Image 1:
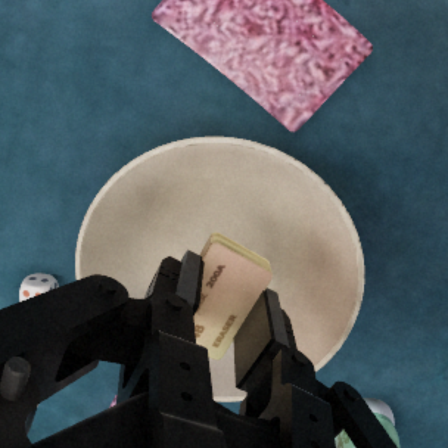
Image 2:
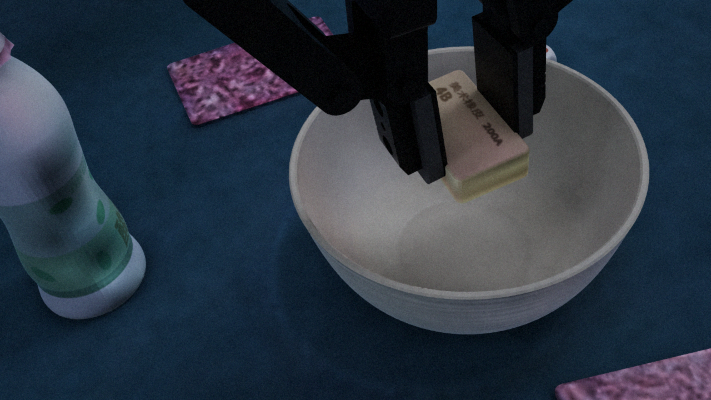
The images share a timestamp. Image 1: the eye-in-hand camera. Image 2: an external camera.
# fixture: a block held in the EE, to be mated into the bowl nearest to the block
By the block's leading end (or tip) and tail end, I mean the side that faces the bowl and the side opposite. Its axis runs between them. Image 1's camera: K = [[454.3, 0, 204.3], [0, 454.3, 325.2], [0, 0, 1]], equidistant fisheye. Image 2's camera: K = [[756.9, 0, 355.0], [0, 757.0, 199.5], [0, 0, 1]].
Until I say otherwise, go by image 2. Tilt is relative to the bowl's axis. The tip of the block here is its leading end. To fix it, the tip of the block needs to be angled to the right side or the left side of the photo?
It needs to be angled to the left side.
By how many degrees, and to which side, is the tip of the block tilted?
2° to the right
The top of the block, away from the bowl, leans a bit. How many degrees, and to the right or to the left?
2° to the left
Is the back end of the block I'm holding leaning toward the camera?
Yes.
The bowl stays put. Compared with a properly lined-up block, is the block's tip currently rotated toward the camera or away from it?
The tip is rotated 6° away from the camera.
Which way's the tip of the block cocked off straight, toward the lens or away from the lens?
Away
